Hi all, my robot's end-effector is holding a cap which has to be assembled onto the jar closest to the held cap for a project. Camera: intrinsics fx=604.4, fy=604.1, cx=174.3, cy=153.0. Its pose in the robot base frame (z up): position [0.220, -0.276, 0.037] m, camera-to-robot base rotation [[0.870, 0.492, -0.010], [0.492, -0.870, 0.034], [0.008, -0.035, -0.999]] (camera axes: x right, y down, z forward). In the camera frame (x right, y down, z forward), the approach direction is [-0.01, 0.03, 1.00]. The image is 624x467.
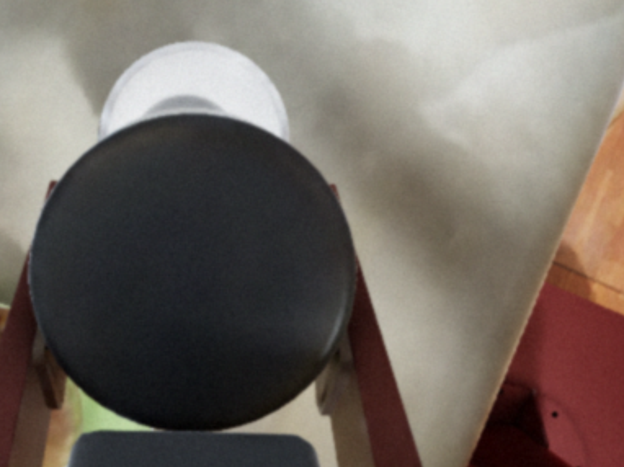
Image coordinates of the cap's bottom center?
(190, 241)
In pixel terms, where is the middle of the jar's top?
(194, 135)
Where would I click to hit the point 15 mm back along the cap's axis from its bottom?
(191, 265)
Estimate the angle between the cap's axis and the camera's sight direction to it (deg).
14.9
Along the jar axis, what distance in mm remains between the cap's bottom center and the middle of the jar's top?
Can't tell exactly when looking along the axis: roughly 8 to 22 mm. A side view would help.
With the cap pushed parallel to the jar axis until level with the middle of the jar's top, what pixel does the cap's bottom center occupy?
(187, 232)
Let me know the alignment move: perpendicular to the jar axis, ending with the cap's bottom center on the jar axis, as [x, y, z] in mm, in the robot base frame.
[-9.0, 19.1, 0.0]
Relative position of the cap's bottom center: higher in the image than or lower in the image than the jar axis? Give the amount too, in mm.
21.0 mm lower
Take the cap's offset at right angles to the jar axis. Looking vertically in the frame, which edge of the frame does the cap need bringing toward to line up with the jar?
The top edge
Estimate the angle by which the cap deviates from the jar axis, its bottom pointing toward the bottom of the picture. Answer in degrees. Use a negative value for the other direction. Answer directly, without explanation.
-8.6
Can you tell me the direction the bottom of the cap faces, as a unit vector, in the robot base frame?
[-0.05, 0.14, -0.99]
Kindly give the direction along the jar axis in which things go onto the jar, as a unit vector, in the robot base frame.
[0.00, 0.00, -1.00]
